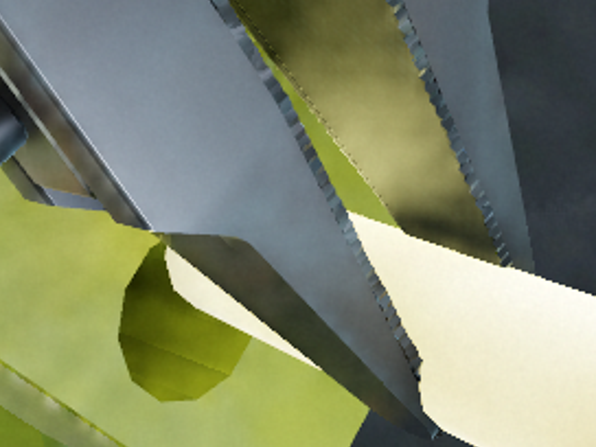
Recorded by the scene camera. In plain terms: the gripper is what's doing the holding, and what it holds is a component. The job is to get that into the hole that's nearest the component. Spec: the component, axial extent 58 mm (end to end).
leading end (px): x=222, y=242
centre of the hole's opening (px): x=191, y=313
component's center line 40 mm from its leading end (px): x=538, y=374
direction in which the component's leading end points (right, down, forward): [-0.60, -0.21, 0.77]
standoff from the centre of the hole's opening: 7 mm
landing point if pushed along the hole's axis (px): x=178, y=230
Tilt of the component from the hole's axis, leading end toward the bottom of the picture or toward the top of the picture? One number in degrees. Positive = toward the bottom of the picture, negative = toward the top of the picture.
-4.7
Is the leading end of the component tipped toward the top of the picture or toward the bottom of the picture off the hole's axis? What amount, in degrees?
up, 4.7°
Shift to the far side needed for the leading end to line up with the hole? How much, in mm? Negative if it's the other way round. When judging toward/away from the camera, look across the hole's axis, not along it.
5
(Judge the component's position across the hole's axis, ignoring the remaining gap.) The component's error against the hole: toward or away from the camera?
Toward
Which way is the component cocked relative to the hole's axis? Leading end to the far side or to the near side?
far side
